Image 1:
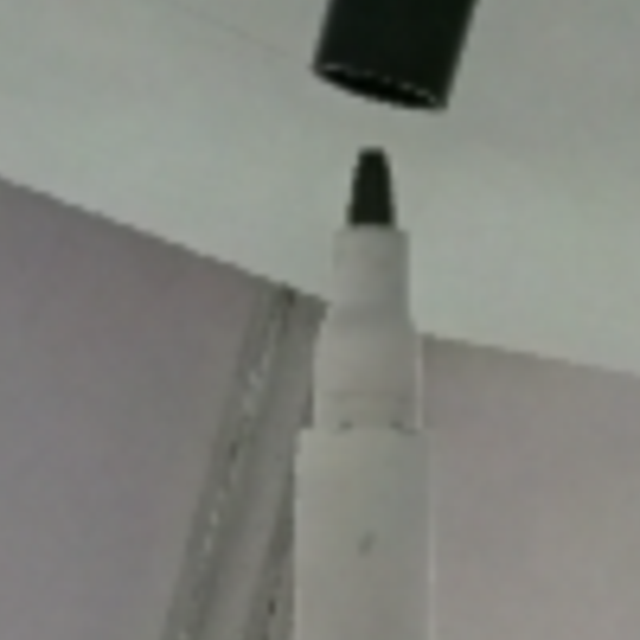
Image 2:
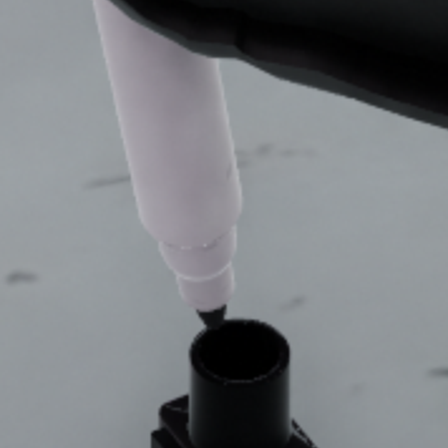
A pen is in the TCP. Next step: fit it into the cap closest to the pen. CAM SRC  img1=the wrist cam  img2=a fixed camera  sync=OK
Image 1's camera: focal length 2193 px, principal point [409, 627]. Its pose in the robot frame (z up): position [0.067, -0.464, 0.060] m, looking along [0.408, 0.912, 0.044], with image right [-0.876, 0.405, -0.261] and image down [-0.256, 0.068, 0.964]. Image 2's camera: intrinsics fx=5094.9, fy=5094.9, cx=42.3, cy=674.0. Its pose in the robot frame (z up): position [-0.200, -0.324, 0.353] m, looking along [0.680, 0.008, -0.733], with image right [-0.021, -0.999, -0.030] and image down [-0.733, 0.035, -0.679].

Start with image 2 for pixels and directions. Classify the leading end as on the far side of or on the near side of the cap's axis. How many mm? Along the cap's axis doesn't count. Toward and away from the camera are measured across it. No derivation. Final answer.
Far side, 0.4 mm
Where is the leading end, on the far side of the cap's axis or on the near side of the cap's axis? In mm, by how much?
Far side, 0.4 mm
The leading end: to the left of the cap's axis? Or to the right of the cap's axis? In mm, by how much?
Left, 2.3 mm
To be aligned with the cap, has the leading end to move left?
No
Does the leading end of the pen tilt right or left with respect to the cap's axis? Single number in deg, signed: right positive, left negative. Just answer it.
6
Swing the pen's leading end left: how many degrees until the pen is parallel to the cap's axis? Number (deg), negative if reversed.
6
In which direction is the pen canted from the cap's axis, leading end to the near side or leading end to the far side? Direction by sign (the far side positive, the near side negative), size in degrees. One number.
13
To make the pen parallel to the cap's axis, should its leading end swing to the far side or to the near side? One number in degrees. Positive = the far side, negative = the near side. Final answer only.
-13
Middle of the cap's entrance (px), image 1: [378, 89]
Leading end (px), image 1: [372, 149]
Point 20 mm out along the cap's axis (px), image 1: [297, 393]
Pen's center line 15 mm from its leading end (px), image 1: [368, 381]
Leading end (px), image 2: [214, 321]
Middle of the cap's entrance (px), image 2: [239, 352]
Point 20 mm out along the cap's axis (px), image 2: [239, 186]
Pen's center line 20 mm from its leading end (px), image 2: [188, 193]
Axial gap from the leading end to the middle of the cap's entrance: 3.4 mm
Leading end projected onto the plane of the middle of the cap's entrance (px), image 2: [214, 349]
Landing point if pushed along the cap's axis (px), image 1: [386, 98]
